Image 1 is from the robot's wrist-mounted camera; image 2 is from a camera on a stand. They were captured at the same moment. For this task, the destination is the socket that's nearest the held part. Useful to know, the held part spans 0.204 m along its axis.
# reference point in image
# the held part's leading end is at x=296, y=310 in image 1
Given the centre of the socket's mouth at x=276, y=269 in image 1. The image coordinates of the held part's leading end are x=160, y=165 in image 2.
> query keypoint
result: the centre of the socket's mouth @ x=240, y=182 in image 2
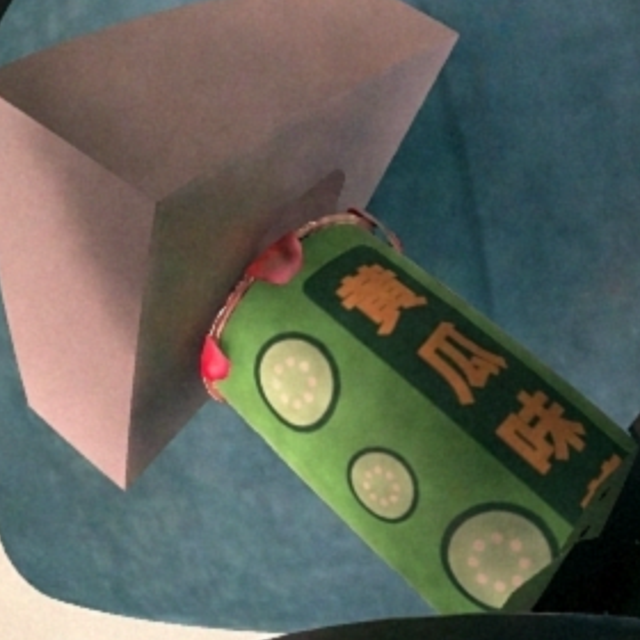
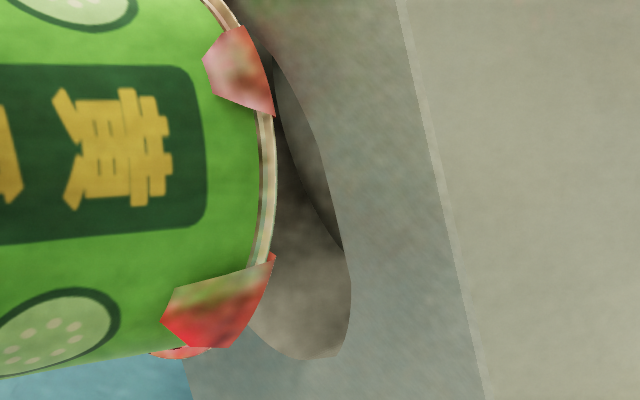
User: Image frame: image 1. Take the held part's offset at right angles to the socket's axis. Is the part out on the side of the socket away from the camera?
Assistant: No
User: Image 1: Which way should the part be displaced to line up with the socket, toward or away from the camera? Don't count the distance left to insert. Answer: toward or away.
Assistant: away
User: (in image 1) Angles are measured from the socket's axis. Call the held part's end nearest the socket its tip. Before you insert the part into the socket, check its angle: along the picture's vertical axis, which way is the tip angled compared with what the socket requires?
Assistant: Up
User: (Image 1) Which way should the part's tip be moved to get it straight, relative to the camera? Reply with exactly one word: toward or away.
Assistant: toward
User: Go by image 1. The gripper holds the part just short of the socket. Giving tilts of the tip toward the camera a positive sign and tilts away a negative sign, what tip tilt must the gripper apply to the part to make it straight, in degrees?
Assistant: +20°
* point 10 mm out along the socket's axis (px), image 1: x=303, y=287
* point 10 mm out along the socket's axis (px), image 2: x=190, y=200
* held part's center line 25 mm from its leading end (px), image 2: x=29, y=172
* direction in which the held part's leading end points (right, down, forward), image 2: [0.75, -0.07, 0.66]
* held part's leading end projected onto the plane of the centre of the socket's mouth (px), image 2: x=225, y=142
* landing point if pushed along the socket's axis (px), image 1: x=261, y=285
